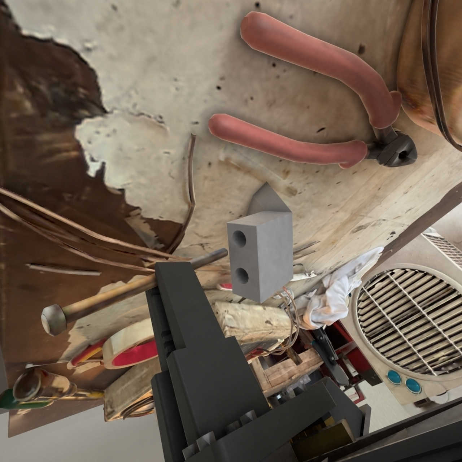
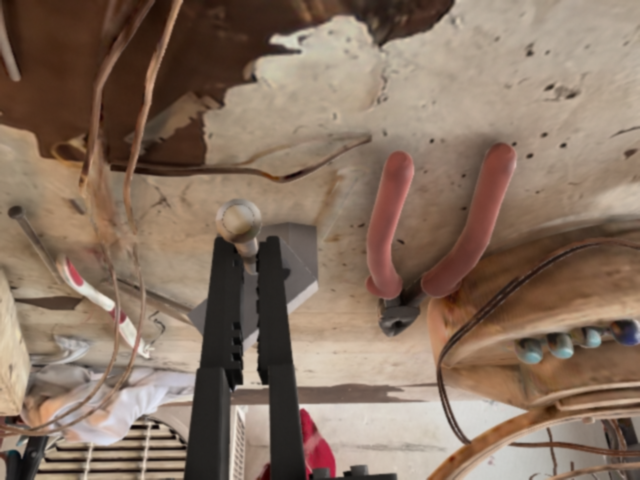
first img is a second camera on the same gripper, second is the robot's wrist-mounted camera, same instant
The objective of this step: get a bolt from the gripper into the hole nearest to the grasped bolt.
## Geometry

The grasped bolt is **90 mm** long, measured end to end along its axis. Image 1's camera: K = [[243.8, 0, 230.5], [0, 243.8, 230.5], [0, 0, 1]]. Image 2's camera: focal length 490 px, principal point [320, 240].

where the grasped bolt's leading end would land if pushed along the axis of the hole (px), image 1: [233, 248]
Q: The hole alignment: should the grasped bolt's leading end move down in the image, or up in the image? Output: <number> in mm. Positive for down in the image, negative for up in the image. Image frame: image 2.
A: -0.5
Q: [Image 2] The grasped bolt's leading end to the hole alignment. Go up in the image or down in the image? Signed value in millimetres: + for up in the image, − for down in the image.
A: 0.5
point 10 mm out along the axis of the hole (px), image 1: [227, 243]
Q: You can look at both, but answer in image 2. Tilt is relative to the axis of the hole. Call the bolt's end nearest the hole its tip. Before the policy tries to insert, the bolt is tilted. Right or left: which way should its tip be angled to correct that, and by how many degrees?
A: Right, 6 degrees
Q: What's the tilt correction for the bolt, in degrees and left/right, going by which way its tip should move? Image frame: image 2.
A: 6° right
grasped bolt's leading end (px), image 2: [253, 268]
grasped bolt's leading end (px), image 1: [225, 252]
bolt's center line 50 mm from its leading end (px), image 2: [247, 248]
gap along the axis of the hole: 7.6 mm
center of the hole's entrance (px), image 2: [277, 269]
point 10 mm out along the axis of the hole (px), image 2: [274, 265]
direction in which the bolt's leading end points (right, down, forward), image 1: [0.59, -0.17, 0.79]
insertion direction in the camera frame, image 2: [0.01, 0.19, 0.98]
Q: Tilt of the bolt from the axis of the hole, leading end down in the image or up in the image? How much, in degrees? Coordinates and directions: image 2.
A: up, 1°
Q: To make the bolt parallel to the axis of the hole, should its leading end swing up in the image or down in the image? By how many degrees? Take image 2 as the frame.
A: down, 1°
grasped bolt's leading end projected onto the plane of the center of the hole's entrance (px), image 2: [256, 270]
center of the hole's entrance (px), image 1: [239, 239]
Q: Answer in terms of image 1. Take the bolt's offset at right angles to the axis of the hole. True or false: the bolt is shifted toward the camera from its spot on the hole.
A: False
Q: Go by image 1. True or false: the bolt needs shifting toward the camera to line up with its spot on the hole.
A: True
